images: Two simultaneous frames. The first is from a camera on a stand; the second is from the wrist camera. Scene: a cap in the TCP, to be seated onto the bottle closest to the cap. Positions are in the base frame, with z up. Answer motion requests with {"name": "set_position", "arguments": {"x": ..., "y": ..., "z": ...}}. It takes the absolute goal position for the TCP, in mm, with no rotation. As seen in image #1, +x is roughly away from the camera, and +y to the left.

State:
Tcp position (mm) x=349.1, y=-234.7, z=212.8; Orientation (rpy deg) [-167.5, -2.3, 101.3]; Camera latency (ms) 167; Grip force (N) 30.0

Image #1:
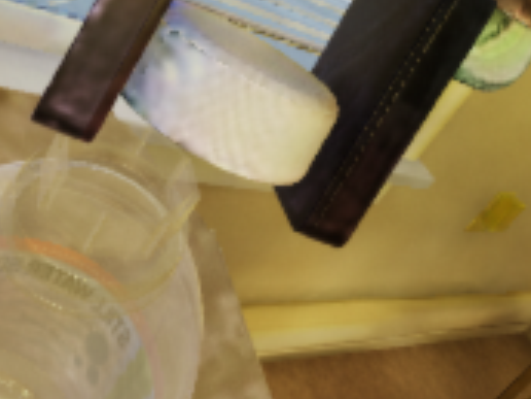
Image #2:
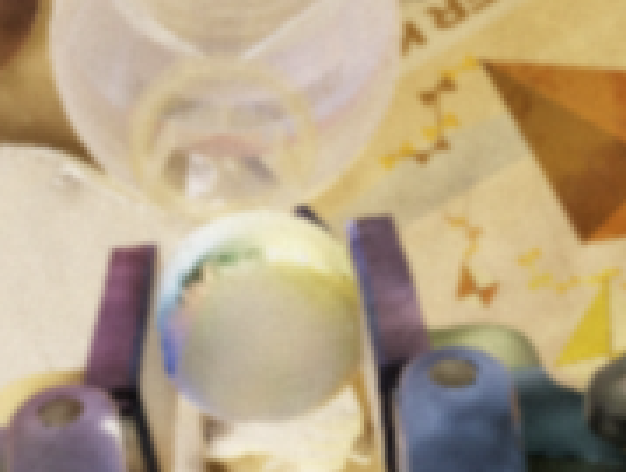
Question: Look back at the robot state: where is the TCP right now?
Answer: x=349.1, y=-234.7, z=212.8
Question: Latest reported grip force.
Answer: 30.0 N
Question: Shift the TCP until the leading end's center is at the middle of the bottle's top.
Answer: {"name": "set_position", "arguments": {"x": 355.3, "y": -228.9, "z": 195.7}}
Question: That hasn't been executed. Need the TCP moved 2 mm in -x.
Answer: {"name": "set_position", "arguments": {"x": 347.1, "y": -234.7, "z": 212.8}}
